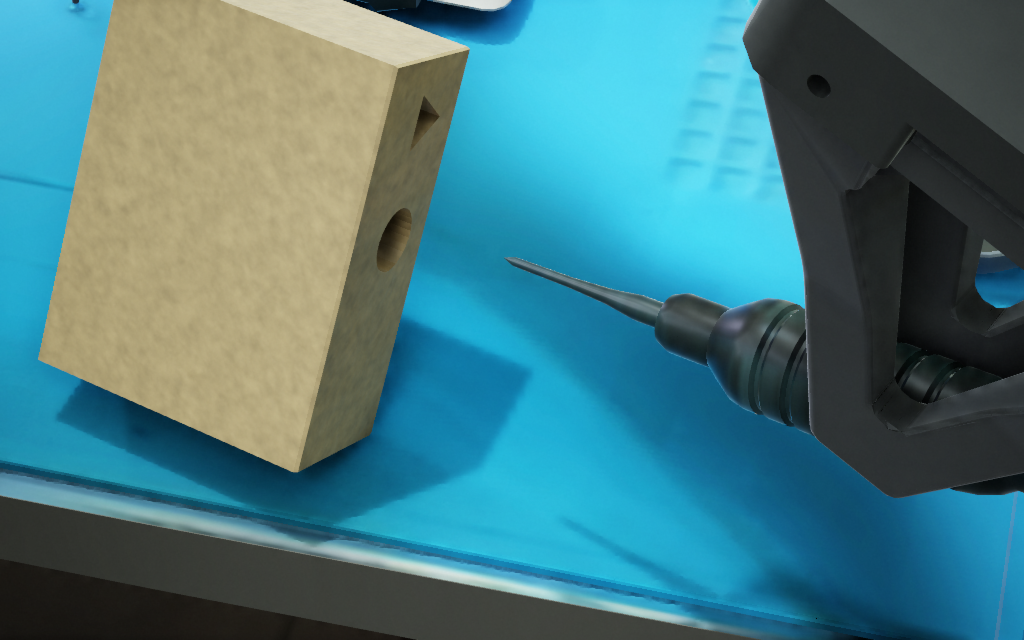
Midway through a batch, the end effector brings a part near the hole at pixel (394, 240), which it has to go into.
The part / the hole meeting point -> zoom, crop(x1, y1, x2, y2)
crop(260, 0, 810, 550)
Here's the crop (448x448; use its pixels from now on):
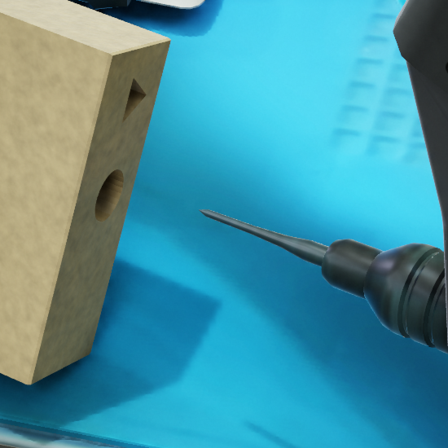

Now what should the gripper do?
Swing the part's tail end 10° away from the viewer, pivoting on its leading end. Shift the part 3.5 mm toward the bottom of the picture and 8.7 mm away from the viewer. Then guide it straight in.

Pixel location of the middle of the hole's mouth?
x=109, y=195

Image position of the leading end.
x=198, y=209

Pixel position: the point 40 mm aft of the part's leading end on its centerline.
x=398, y=284

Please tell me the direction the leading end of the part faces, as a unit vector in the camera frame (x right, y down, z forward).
[-0.81, -0.31, 0.49]

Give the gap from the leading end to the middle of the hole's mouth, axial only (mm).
19.8 mm

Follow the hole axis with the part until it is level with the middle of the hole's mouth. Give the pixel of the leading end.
x=99, y=170

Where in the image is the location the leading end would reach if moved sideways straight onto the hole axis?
x=207, y=234
